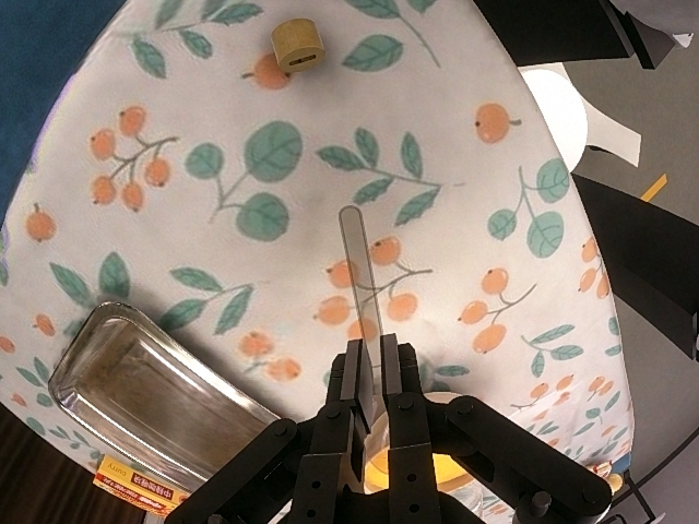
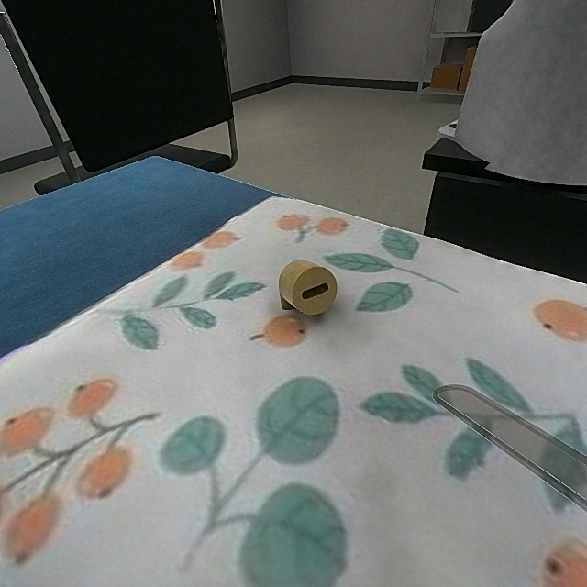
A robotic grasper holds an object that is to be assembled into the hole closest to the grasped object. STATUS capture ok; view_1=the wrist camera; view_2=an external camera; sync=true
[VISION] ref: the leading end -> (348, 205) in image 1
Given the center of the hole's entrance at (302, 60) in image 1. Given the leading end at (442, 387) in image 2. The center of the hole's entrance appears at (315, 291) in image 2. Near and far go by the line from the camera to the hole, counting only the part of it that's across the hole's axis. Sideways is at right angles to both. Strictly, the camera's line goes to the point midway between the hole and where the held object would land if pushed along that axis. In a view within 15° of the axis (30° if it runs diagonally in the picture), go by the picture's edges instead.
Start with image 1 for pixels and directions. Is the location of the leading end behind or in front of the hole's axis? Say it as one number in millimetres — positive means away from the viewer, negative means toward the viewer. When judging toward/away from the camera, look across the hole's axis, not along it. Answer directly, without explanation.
6.6

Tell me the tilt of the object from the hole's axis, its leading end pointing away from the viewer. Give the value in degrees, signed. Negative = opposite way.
7

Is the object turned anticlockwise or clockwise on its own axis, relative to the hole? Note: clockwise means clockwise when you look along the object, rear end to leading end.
Clockwise

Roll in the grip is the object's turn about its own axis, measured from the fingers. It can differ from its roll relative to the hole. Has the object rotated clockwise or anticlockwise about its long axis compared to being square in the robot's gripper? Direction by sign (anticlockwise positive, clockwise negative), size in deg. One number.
-15

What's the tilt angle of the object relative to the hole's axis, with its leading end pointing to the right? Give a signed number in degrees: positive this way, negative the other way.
6

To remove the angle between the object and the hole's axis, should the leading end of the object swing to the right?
No
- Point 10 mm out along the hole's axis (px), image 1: (307, 77)
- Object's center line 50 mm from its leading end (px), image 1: (368, 316)
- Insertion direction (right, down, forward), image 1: [-0.29, -0.95, -0.08]
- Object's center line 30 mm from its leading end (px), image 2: (557, 466)
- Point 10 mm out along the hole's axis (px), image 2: (325, 297)
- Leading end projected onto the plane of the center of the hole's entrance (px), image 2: (319, 304)
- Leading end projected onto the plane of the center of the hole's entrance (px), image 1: (305, 66)

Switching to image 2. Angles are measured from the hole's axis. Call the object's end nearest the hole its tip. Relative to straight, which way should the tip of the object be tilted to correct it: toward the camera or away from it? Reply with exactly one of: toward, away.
toward

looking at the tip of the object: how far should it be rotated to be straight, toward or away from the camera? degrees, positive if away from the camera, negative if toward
-9°

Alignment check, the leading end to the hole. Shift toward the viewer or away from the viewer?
Toward
